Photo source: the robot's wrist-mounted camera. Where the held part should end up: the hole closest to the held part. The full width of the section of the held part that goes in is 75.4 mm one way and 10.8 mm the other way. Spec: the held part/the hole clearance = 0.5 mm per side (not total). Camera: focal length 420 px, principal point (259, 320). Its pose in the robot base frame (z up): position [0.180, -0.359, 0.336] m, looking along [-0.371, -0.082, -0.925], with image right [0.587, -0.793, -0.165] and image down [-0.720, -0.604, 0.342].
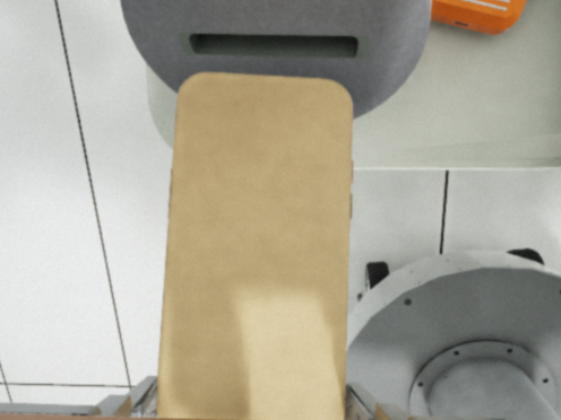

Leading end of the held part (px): (266, 80)
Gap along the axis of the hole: 20.7 mm
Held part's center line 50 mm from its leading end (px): (261, 191)
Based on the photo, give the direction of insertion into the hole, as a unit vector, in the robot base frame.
[0.73, 0.48, -0.48]
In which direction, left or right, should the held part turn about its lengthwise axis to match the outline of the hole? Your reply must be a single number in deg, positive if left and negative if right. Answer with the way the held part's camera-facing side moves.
+8.1
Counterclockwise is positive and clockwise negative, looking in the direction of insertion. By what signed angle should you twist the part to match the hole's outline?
+8.1°
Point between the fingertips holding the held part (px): (252, 398)
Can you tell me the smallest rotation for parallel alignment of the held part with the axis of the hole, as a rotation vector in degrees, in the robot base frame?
[-3, 1, -4]
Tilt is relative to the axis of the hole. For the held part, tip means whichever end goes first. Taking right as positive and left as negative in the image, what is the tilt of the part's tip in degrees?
-4.6°
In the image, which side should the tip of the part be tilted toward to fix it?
Right
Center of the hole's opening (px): (271, 45)
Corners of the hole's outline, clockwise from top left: (187, 33), (359, 36), (356, 57), (194, 53)
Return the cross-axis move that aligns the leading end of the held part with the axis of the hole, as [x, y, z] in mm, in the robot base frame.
[-2.0, -0.7, -3.8]
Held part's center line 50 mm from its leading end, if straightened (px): (251, 188)
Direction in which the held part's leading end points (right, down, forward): [0.05, -0.99, 0.10]
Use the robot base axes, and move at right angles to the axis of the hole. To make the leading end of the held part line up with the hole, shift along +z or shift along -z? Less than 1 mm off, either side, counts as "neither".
-z
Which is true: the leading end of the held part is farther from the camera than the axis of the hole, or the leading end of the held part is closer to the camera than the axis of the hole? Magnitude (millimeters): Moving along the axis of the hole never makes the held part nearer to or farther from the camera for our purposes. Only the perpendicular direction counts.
Closer, 4.3 mm
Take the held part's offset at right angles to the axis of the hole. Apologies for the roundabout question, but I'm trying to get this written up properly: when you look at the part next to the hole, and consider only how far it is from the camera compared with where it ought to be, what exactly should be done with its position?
Move it farther from the camera
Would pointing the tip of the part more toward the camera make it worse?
Yes
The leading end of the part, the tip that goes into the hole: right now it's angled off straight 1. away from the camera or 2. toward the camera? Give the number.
2
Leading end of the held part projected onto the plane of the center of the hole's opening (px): (272, 37)
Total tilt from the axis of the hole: 5.1°
